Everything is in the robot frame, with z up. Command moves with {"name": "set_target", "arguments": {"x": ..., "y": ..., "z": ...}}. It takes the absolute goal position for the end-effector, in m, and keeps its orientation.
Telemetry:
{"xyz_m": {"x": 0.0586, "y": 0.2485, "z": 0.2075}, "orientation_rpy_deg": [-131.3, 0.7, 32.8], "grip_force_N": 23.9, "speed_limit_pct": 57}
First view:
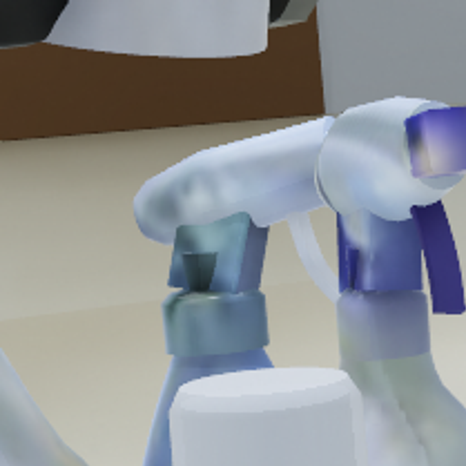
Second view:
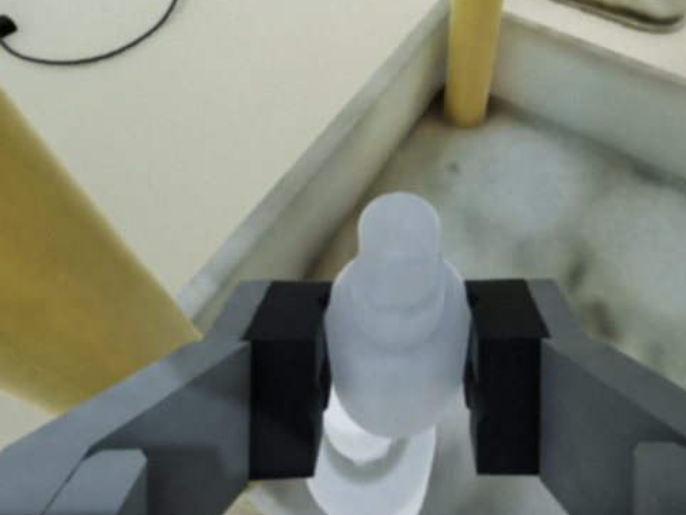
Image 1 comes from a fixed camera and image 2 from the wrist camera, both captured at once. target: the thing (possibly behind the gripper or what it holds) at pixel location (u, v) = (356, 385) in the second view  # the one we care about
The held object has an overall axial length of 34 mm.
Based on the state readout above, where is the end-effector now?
{"x": 0.0586, "y": 0.2485, "z": 0.2075}
